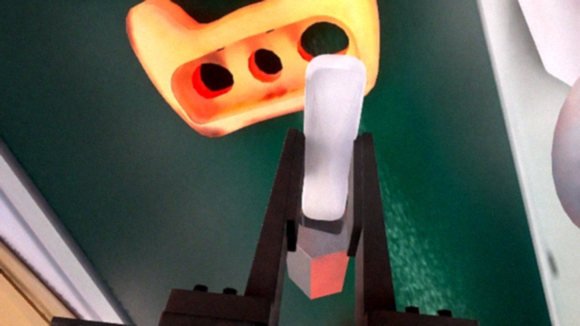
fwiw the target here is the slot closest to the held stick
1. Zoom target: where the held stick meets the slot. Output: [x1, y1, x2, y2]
[250, 80, 420, 250]
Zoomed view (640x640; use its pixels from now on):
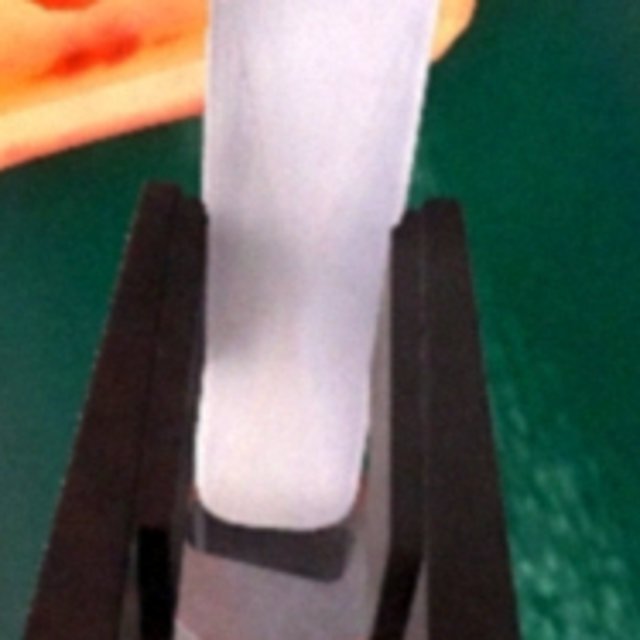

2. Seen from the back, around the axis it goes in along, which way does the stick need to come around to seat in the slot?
Clockwise

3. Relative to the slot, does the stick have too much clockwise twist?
No.

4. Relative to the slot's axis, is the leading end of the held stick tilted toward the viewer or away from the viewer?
Toward

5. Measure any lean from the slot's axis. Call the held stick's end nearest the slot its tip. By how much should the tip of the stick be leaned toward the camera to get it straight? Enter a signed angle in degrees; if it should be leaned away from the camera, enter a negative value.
-7°

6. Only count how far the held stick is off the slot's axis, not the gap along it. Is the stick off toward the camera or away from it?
away

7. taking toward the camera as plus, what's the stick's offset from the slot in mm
-2.6 mm

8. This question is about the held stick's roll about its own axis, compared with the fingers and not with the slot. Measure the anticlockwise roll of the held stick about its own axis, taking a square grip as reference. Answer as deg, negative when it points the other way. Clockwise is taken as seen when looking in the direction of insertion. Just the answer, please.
1

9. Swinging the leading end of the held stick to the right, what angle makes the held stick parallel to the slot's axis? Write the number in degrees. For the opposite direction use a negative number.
1
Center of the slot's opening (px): [268, 539]
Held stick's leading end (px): [273, 513]
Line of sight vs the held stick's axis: 35 deg
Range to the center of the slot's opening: 18.8 cm
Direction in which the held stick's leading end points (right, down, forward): [0.01, 0.69, 0.73]
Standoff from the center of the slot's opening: 2.4 mm
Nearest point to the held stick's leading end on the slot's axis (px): [268, 530]
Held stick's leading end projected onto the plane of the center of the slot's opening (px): [272, 521]
